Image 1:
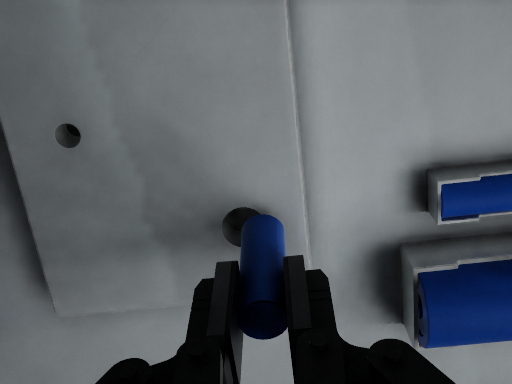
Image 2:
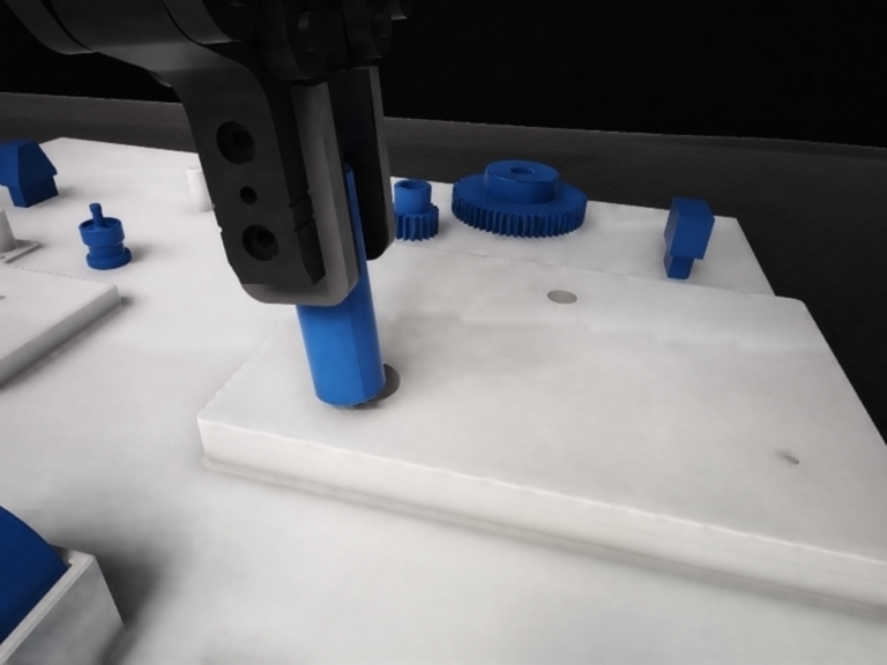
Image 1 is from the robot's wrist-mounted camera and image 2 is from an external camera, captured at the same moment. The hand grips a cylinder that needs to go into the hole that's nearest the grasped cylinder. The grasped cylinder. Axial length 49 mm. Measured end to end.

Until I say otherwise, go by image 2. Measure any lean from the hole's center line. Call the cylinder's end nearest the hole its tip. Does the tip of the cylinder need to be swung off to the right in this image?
No.

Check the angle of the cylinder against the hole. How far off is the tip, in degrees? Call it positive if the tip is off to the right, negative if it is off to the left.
+7°

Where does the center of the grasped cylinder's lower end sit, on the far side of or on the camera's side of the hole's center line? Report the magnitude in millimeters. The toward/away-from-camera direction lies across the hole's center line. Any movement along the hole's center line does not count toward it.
Camera's side, 6.4 mm

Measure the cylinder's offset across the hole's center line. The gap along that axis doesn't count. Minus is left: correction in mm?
3.5 mm

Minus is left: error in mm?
-3.5 mm

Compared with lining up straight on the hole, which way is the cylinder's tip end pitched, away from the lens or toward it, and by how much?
Toward the lens, 4°
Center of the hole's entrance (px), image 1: [243, 227]
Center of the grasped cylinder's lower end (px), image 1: [262, 231]
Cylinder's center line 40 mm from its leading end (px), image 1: [263, 301]
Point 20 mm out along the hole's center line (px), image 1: [242, 252]
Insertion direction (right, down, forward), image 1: [0.00, -0.38, 0.92]
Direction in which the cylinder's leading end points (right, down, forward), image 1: [0.01, -0.51, 0.86]
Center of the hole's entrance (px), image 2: [365, 380]
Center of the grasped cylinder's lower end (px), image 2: [350, 386]
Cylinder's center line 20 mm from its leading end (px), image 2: [335, 308]
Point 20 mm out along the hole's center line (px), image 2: [362, 308]
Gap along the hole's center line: 3.4 mm
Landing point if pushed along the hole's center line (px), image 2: [351, 397]
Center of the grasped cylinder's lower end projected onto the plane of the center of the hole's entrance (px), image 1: [262, 227]

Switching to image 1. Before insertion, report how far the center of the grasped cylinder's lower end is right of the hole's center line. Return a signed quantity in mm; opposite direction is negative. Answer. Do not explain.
7.3

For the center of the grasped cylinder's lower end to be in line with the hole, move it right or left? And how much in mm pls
Left, 7.3 mm
